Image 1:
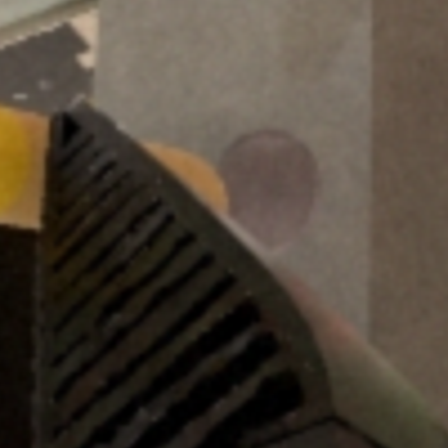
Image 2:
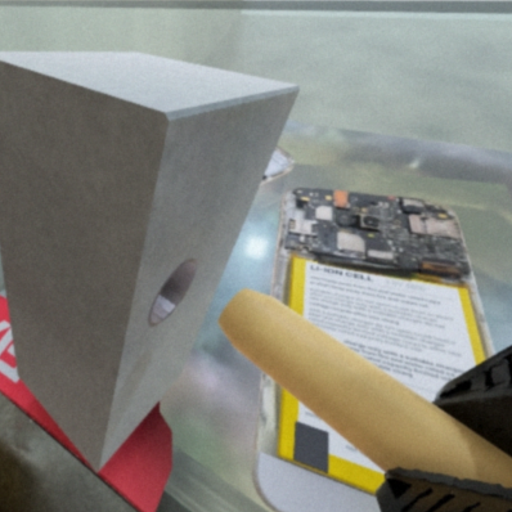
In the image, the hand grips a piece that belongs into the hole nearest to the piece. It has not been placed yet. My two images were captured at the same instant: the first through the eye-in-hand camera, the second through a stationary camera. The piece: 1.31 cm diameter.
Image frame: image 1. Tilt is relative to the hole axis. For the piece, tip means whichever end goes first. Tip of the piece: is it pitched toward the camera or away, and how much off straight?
Away, 8°

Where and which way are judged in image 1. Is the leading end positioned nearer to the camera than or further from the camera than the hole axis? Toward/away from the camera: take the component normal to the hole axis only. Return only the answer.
Further

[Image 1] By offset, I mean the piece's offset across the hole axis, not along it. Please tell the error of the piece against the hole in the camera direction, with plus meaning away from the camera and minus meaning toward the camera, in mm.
+3 mm
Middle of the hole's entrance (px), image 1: (264, 191)
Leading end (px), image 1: (194, 202)
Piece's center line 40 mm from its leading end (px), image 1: (34, 171)
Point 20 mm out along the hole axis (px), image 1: (186, 176)
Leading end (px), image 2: (232, 306)
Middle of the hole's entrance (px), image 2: (173, 292)
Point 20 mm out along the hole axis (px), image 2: (255, 348)
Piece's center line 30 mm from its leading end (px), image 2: (394, 426)
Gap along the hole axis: 12 mm
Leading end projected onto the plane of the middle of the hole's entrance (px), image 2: (185, 276)
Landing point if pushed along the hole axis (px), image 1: (241, 210)

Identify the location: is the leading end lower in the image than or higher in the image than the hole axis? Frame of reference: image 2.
Higher

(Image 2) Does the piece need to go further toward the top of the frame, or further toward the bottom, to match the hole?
Further toward the bottom
